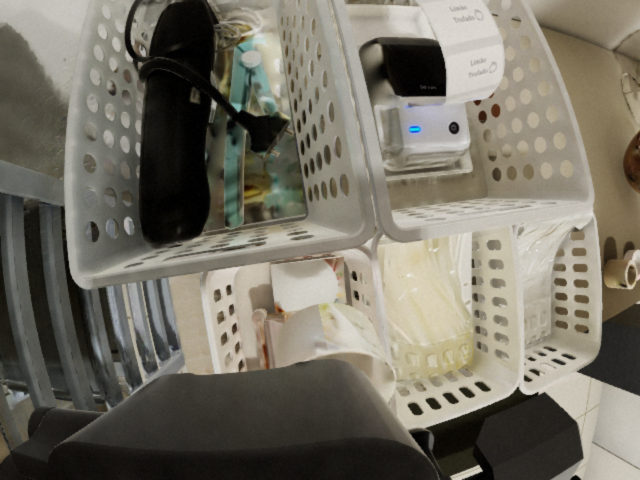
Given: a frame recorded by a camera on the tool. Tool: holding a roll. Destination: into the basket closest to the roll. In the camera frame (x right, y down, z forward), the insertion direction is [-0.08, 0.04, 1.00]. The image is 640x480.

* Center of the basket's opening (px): (300, 364)
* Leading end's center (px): (326, 344)
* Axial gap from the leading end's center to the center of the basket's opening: 25.9 mm
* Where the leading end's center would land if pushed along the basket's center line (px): (322, 334)
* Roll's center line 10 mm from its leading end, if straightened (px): (327, 349)
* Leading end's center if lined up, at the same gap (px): (300, 379)

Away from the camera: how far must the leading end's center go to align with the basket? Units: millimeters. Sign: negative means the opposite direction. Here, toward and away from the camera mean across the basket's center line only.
19.3

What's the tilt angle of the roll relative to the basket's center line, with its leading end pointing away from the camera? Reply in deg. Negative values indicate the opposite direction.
-23

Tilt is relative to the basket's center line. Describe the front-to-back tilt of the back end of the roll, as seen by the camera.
Leaning away from the camera
